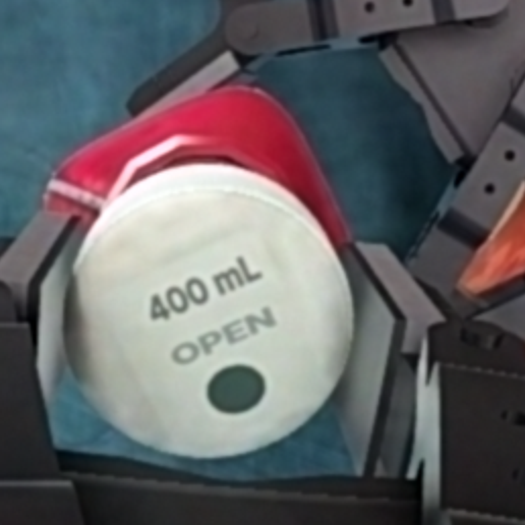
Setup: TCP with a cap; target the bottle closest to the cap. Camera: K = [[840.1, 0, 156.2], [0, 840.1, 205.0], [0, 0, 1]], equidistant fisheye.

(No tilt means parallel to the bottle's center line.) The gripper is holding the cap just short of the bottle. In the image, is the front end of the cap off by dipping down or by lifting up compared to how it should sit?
up

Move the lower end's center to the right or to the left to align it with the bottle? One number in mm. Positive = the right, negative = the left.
-0.5

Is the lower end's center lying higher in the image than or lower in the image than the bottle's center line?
Lower

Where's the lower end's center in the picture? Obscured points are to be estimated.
[206, 292]

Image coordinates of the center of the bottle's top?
[202, 239]

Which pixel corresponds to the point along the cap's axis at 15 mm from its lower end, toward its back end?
[207, 327]

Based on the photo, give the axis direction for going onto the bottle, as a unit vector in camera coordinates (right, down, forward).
[0.05, 0.06, 1.00]

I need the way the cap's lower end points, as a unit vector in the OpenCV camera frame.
[0.05, -0.22, 0.97]

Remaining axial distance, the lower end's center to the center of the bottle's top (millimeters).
Hard to tell from nearly end-on: probably 0 to 10 mm. A look from the side would settle it.

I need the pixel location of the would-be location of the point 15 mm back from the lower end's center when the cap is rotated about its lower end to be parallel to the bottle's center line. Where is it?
[207, 297]

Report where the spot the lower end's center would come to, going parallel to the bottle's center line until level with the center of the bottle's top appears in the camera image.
[205, 290]
